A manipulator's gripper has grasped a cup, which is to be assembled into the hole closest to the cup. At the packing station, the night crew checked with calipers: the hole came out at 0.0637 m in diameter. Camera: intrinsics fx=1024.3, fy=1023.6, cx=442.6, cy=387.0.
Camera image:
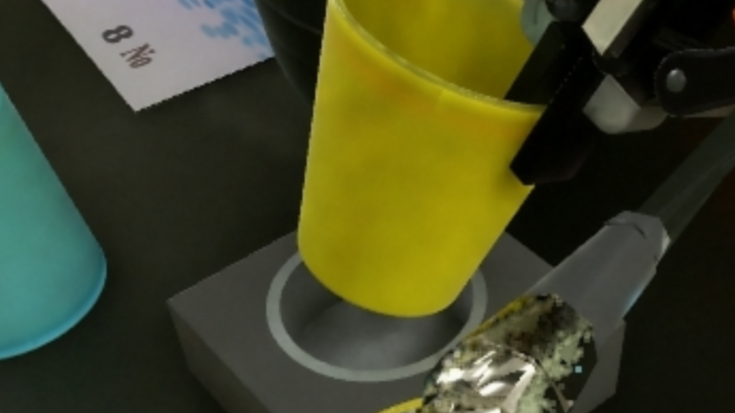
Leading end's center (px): (379, 261)
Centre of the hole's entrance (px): (376, 297)
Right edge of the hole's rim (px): (472, 286)
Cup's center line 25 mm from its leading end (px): (403, 199)
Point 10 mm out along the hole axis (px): (373, 275)
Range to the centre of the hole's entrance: 33.8 cm
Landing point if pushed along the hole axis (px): (382, 286)
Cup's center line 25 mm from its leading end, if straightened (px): (372, 201)
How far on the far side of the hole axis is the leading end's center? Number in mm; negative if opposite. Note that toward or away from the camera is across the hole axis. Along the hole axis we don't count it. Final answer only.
5
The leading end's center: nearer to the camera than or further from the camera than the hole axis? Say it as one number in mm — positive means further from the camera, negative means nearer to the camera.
5
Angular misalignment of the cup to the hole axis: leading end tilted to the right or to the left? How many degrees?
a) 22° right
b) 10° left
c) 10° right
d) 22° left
d
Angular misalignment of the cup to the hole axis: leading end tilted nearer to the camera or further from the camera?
Nearer
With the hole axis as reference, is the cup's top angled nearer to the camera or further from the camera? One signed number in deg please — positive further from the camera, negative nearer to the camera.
5
